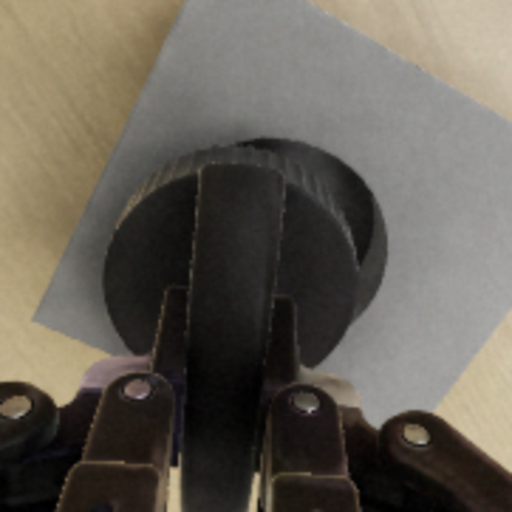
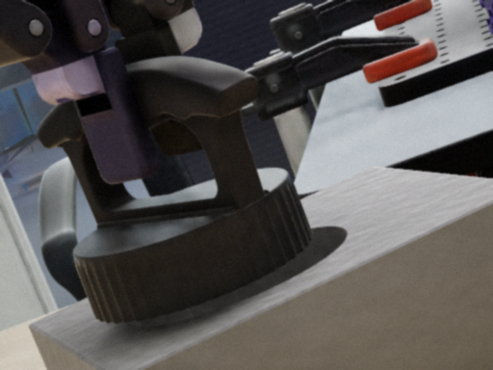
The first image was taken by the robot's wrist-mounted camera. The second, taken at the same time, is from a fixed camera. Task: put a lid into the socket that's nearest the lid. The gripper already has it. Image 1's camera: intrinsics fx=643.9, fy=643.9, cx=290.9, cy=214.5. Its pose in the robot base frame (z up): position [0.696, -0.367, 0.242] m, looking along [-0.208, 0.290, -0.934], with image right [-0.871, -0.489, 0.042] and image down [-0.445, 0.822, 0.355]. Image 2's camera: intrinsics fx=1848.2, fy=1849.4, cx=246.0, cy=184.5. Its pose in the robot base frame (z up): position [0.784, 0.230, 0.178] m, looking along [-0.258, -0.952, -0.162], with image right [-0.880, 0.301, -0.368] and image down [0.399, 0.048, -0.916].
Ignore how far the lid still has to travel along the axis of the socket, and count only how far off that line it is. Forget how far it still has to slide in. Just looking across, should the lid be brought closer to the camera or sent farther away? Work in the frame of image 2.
farther away
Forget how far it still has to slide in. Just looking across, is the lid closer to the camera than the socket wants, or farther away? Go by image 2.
closer
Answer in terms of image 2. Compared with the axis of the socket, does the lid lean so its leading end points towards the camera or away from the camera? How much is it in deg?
Away, 1°
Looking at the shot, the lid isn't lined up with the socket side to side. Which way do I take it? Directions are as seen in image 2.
Right
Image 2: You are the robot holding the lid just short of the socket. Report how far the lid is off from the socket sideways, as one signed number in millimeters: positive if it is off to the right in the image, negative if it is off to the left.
-9 mm
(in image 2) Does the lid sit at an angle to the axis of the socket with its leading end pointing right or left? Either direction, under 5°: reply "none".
none
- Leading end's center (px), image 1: (234, 256)
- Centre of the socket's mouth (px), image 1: (271, 253)
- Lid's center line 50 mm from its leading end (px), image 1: (227, 357)
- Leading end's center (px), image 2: (204, 275)
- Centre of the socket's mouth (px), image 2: (235, 275)
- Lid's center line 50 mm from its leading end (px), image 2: (144, 117)
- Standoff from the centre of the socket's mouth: 5 mm
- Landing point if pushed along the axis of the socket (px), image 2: (210, 290)
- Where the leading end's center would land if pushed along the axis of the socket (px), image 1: (235, 249)
